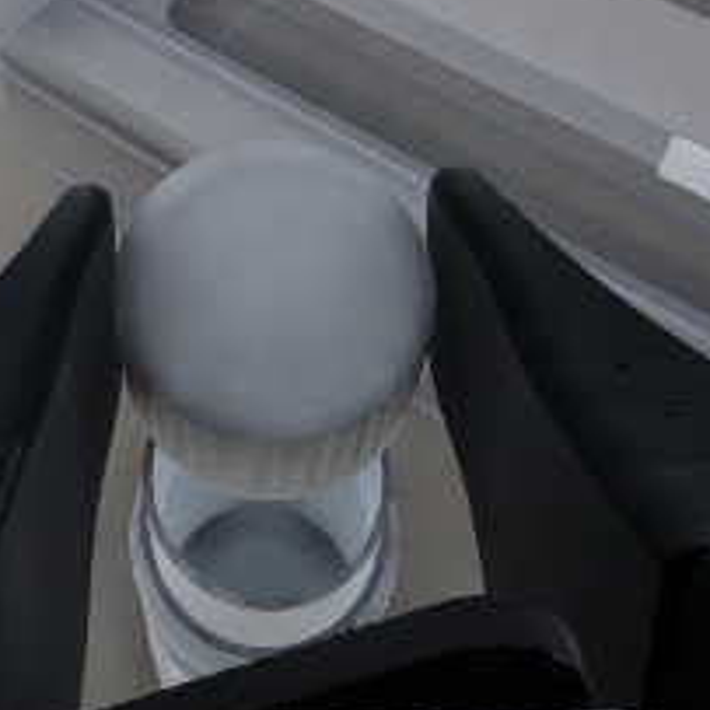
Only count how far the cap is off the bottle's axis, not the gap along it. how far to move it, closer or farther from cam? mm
closer, 9.7 mm
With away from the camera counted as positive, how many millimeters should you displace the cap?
-9.7 mm
